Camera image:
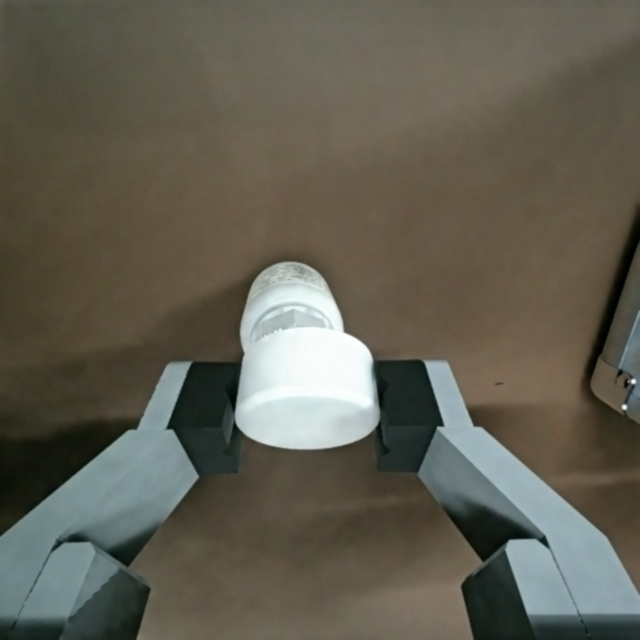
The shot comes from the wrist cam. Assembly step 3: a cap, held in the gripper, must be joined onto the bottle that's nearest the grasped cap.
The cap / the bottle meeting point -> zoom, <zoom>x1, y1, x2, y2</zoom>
<zoom>170, 170, 450, 450</zoom>
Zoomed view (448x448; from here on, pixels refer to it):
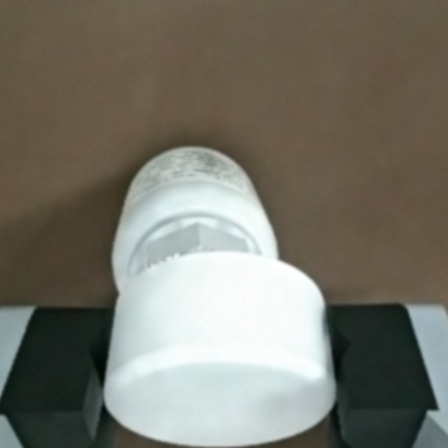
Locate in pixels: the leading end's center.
(220, 313)
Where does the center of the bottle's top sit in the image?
(200, 312)
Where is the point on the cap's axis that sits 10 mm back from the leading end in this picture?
(220, 378)
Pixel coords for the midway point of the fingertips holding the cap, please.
(222, 326)
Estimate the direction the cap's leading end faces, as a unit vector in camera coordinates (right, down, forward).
[-0.02, -0.77, 0.64]
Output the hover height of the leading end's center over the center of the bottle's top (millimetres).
12 mm
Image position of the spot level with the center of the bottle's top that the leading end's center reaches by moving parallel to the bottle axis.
(215, 277)
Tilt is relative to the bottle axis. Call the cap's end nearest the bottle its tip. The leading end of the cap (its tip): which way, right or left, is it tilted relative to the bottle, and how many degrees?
Right, 6°
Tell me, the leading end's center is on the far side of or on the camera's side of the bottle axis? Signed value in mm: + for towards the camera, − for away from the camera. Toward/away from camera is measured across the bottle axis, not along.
6
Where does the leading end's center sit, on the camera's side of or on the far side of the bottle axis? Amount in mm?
camera's side, 6 mm
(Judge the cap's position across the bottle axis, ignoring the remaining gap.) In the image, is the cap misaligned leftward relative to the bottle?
No
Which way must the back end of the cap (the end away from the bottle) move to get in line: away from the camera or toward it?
Toward it
